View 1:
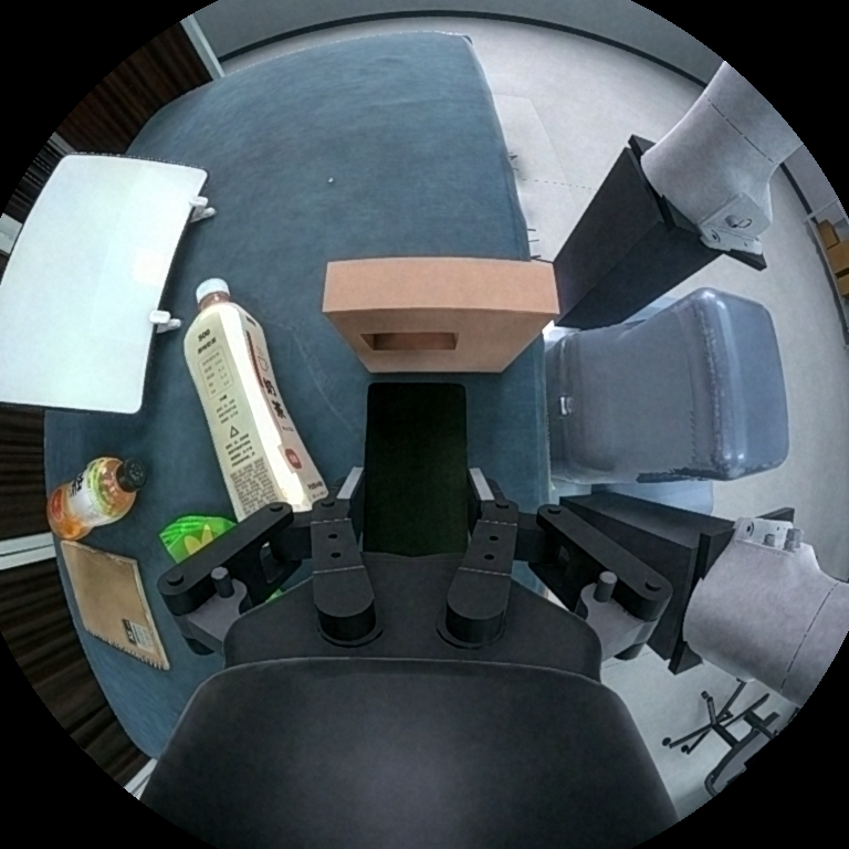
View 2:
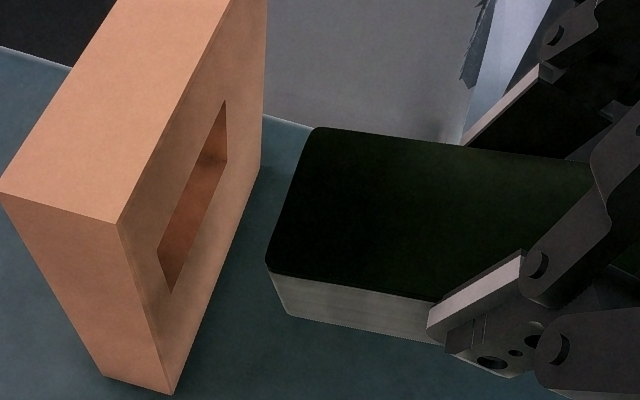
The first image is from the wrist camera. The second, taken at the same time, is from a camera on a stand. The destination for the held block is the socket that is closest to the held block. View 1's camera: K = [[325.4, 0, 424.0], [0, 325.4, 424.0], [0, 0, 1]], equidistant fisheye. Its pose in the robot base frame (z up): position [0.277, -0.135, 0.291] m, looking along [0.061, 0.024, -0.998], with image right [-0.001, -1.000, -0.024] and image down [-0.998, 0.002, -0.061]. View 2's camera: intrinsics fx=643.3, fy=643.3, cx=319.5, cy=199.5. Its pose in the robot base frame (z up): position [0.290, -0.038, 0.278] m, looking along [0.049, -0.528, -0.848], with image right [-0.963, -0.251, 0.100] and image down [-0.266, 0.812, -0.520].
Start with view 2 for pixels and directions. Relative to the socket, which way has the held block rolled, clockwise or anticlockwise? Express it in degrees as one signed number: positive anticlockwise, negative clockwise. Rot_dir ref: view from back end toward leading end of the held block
-3
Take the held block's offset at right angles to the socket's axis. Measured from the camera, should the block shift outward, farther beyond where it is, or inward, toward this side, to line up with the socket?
Inward
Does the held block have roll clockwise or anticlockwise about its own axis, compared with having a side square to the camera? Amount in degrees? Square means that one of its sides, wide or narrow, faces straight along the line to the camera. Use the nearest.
clockwise, 34 degrees
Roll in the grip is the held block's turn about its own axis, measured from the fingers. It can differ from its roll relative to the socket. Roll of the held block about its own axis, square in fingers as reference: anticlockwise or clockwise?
clockwise
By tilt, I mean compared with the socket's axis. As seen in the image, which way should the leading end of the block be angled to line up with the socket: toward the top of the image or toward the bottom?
top
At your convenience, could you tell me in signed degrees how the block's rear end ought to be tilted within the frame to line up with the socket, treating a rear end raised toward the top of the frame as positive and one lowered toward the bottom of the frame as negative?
-6°
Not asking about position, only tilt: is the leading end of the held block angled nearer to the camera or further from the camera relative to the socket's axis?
further
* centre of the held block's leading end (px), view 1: (416, 392)
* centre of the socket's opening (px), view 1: (411, 341)
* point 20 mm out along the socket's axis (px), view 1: (410, 377)
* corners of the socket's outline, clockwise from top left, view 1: (359, 333), (460, 332), (455, 349), (370, 350)
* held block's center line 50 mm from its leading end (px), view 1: (415, 487)
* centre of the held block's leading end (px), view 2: (293, 219)
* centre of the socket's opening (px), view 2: (197, 199)
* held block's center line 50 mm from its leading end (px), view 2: (473, 250)
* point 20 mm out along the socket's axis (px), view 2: (265, 218)
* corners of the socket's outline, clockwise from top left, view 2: (225, 97), (227, 161), (168, 301), (156, 248)
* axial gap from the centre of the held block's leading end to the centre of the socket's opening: 27.3 mm
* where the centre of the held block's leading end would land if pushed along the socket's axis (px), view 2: (201, 194)
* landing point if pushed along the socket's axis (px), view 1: (416, 342)
